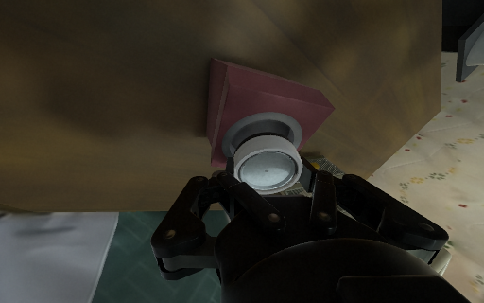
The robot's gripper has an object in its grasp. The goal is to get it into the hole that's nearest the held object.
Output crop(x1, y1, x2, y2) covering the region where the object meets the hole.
crop(180, 80, 310, 210)
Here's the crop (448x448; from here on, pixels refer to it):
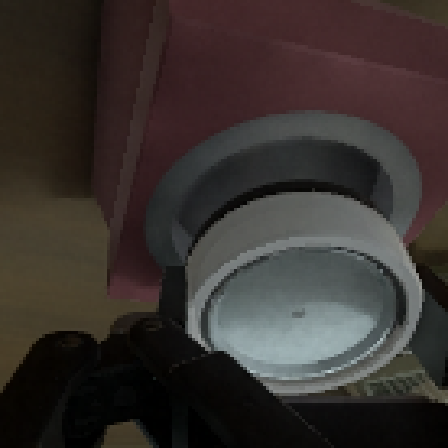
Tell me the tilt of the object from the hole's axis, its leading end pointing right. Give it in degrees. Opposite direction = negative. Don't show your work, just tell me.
0.9
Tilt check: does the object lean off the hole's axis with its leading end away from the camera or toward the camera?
Away
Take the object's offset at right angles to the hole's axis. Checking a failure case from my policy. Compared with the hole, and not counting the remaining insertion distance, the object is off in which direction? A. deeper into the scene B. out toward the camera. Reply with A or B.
A
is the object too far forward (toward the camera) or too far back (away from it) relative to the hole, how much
too far back, 13.2 mm
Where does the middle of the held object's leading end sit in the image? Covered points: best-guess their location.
[289, 266]
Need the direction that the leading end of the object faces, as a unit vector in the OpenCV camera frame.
[-0.03, -0.64, 0.77]
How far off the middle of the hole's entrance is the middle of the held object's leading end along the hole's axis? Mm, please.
6.9 mm
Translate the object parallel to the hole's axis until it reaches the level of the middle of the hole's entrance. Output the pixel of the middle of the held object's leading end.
[286, 250]
